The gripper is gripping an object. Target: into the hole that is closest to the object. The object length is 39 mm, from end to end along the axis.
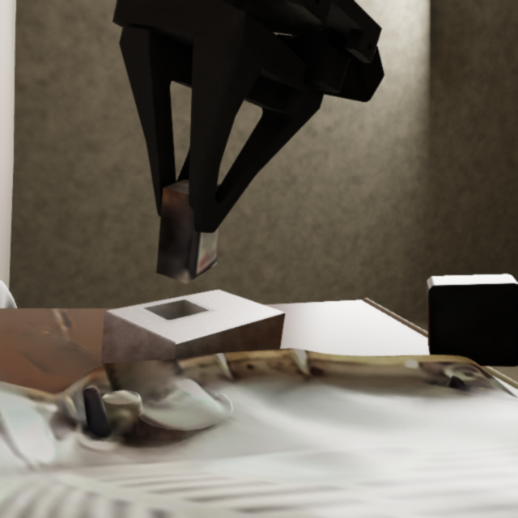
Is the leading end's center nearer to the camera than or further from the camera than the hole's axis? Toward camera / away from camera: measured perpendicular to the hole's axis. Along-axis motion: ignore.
nearer
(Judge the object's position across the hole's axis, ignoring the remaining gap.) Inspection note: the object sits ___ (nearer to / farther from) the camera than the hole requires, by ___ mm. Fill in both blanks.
Nearer to, 26 mm
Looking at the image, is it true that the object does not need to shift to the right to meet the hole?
Yes
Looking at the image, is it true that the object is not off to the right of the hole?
No
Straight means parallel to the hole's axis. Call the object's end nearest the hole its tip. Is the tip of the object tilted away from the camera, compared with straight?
Yes
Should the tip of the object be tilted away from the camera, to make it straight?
No
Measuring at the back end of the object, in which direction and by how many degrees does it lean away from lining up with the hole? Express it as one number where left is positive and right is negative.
+4°
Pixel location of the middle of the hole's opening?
(177, 309)
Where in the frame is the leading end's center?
(187, 268)
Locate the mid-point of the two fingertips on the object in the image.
(185, 225)
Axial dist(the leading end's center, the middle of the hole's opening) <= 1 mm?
no
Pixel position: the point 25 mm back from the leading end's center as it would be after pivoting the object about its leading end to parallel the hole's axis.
(193, 215)
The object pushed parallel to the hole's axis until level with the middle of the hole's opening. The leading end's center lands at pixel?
(181, 326)
